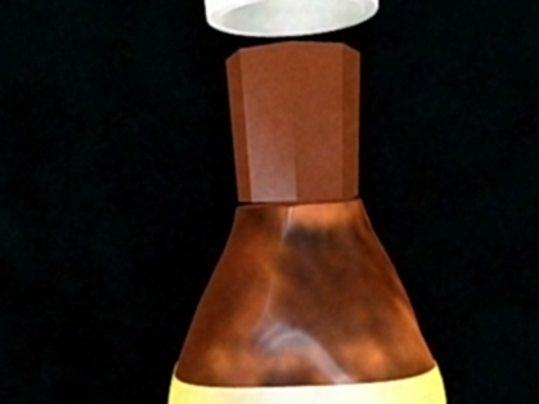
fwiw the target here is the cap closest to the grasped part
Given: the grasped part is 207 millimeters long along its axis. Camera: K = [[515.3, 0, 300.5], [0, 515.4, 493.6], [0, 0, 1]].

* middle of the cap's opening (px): [292, 17]
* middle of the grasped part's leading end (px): [292, 56]
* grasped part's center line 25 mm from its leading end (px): [299, 218]
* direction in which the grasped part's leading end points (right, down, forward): [-0.04, -0.85, -0.52]
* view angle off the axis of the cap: 79°
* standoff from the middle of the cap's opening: 5.3 mm
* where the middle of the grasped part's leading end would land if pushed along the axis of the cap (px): [290, 15]
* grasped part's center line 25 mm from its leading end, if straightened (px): [300, 217]

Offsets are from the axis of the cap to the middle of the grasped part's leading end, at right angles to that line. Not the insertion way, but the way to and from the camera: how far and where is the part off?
1.5 mm too close to the camera

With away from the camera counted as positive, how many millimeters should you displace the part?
1.5 mm

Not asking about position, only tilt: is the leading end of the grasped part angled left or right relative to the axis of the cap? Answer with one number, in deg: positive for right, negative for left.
1

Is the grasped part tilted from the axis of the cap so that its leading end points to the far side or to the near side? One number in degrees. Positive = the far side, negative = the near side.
1
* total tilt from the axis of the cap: 1°
